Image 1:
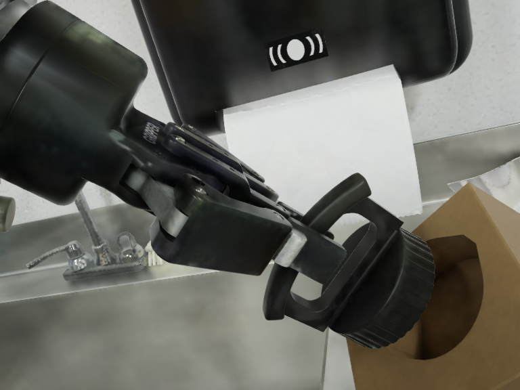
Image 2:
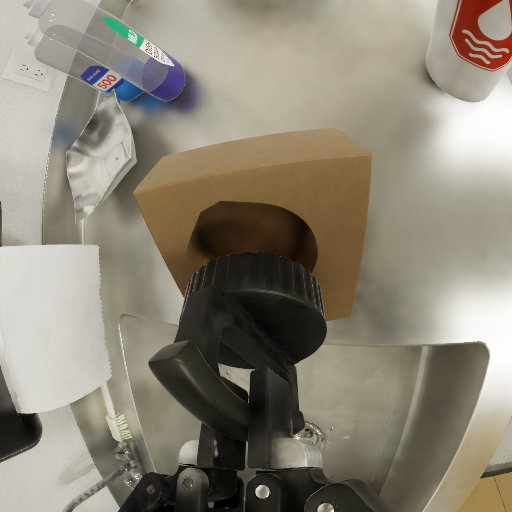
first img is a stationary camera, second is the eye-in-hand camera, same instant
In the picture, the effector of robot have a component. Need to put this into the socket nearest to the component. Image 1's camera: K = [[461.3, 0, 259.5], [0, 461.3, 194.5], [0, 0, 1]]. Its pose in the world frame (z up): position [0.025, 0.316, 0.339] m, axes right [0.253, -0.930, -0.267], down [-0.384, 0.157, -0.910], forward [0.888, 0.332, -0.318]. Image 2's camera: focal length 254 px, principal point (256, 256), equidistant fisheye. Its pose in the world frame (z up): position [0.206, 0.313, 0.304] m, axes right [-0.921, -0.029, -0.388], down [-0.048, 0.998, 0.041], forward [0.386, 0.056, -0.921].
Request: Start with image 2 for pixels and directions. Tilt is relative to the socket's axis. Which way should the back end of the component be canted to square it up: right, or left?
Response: It should be canted right.

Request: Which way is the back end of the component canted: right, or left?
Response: It's canted left.

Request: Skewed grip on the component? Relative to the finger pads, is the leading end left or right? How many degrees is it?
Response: Right, 0.7°

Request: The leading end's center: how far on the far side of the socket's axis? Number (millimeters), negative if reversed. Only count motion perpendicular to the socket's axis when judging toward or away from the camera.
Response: 9

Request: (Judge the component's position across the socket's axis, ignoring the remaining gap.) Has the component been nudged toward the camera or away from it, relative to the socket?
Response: Away from it

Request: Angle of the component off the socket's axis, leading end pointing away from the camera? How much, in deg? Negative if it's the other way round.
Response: 0.5

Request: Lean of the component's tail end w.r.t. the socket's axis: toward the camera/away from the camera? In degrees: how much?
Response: Toward, 0.5°
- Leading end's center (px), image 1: (387, 289)
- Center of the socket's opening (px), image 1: (428, 296)
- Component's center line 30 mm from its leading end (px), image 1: (346, 266)
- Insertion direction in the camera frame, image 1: [0.84, 0.42, 0.34]
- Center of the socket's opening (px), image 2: (253, 261)
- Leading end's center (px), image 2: (253, 303)
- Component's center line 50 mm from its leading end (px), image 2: (248, 398)
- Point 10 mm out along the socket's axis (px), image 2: (253, 274)
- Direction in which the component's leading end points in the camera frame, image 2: [0.04, -0.64, 0.77]
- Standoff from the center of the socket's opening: 22 mm
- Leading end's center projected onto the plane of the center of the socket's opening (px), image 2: (252, 273)
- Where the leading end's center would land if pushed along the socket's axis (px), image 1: (415, 302)

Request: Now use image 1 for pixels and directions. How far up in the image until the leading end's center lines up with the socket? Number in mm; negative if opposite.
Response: 6

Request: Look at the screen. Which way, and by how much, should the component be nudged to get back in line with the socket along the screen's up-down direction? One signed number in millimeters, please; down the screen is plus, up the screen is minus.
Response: -6 mm

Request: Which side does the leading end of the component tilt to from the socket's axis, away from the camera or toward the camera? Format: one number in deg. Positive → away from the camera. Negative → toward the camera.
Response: -2.5
